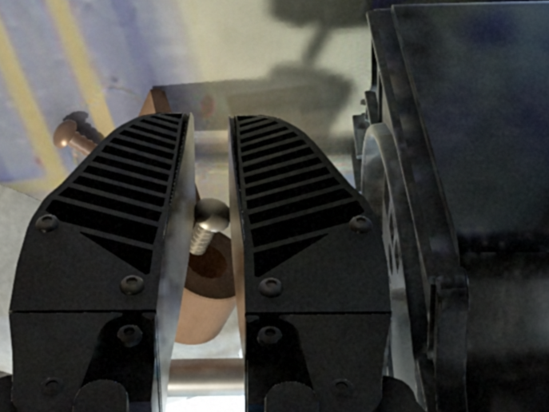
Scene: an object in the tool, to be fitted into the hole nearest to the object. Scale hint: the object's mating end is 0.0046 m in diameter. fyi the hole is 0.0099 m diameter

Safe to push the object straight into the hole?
Not yet. Swing the object's rear end 4.6° away from the camera, pivoting on its leading end. Shift the object 0.3 cm right. Then slide it straight in.
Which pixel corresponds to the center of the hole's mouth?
(206, 260)
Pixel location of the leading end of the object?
(193, 251)
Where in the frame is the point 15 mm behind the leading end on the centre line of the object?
(215, 208)
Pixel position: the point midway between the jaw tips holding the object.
(211, 156)
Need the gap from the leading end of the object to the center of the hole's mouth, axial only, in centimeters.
0.2 cm
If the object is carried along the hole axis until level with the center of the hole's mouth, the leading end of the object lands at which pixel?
(189, 258)
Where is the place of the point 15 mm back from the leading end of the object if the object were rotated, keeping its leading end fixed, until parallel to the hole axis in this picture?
(218, 205)
